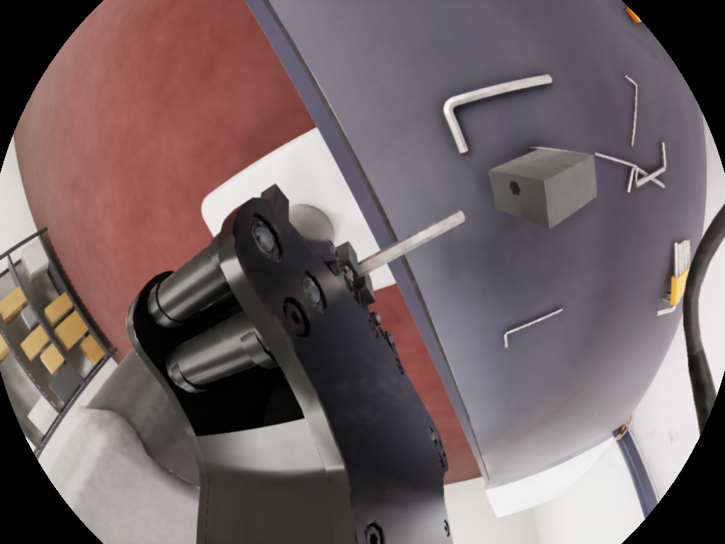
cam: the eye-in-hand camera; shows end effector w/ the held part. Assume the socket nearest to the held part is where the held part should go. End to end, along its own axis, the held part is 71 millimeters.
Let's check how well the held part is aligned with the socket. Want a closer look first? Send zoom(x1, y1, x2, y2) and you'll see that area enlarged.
zoom(370, 110, 580, 320)
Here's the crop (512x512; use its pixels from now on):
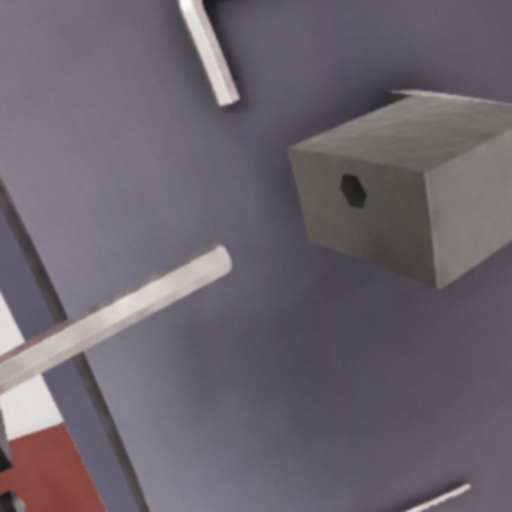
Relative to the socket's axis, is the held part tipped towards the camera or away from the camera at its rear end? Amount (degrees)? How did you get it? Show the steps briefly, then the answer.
Leading end at (223, 255)
30 mm back along its center line: (59, 343)
If it were straight, that would be at (59, 338)
The difference has a component of 2.8 px away from the camera
At about 1.03 px/mm, that's 2.8 / 1.03 = 2.7 mm
Its rear end leans asin(2.7 / 30) = 5° that way, so its leading end points towards the camera
So: away, 5°
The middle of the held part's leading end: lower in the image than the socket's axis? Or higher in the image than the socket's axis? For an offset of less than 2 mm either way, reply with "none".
none
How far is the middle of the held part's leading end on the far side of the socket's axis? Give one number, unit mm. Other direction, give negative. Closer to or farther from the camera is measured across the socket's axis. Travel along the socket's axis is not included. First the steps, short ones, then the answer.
Leading end at (223, 255), socket at (353, 191)
Gap along the axis ≈ 33.2 mm
Pushed straight in, it lands at (364, 185)
Its miss has a component of 13.3 px towards the camera
Scale that way ≈ 3.27 px/mm
Offset = 13.3 / 3.27 = 4.1 mm
So: -4.1
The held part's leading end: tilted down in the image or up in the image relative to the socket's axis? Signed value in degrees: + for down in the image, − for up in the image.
-1
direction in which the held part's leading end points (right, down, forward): [0.88, -0.47, -0.08]
